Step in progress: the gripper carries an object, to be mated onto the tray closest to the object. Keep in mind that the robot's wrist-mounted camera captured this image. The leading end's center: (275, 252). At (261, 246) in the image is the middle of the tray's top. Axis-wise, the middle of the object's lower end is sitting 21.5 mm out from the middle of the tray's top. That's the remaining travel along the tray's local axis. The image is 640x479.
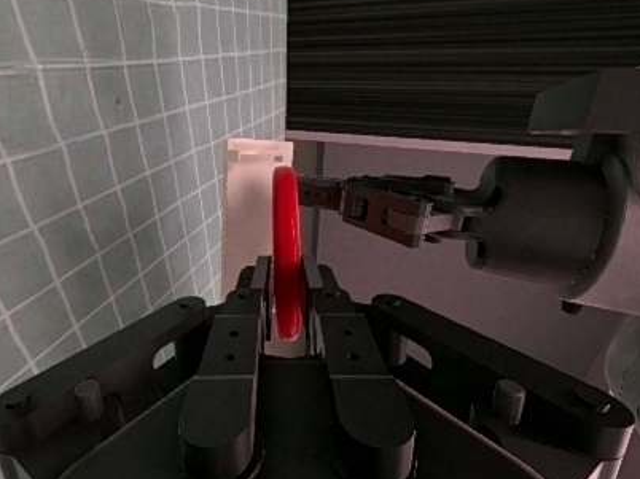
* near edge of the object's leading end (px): (272, 244)
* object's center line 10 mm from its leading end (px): (292, 252)
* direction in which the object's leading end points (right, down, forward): [-1.00, 0.02, 0.05]
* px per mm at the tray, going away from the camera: 0.5
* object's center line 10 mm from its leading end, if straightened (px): (291, 255)
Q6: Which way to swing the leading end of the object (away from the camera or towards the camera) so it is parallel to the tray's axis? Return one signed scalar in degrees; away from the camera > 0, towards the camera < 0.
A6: 18
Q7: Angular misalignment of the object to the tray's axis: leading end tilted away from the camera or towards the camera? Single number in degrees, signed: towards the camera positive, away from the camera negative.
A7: 18
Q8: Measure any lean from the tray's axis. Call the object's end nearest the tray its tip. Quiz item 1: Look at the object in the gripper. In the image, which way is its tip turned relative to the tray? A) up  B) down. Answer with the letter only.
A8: B
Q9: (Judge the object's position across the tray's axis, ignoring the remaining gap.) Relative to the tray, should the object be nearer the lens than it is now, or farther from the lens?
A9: Farther
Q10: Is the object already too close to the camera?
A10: Yes
